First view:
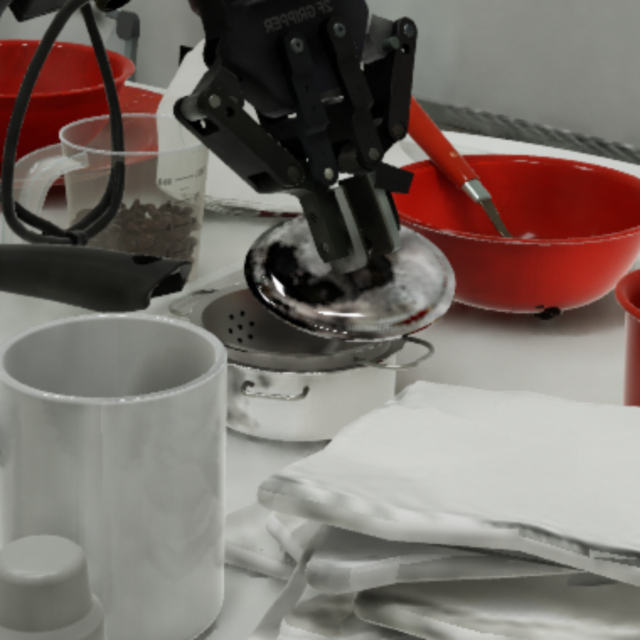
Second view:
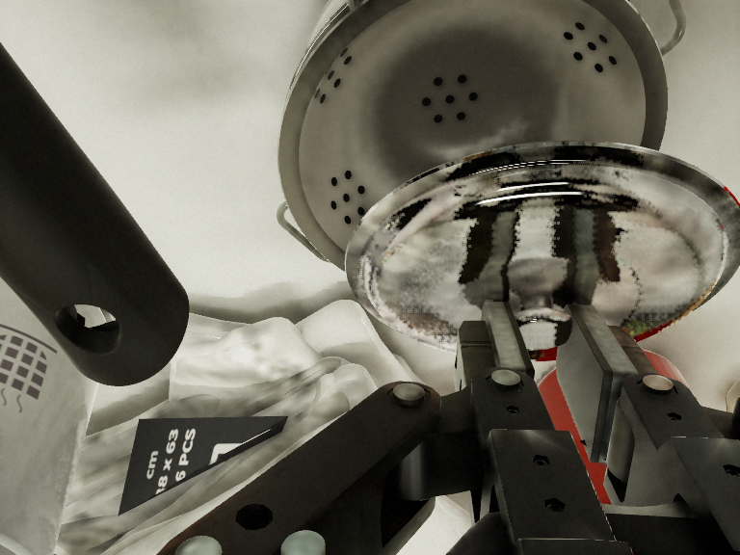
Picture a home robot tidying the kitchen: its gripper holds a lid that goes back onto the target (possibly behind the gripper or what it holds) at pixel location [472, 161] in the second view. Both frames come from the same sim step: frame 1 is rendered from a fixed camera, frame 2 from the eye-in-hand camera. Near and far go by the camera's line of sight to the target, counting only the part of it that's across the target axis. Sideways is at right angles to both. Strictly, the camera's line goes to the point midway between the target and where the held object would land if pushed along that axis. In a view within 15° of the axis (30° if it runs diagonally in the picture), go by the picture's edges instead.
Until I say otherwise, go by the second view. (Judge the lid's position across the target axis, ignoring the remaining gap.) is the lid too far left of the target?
no
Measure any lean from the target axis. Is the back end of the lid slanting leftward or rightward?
It slants leftward.
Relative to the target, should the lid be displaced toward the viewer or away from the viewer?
Toward the viewer
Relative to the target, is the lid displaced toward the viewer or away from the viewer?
Away from the viewer
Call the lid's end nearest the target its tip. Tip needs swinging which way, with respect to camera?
Away from the camera.
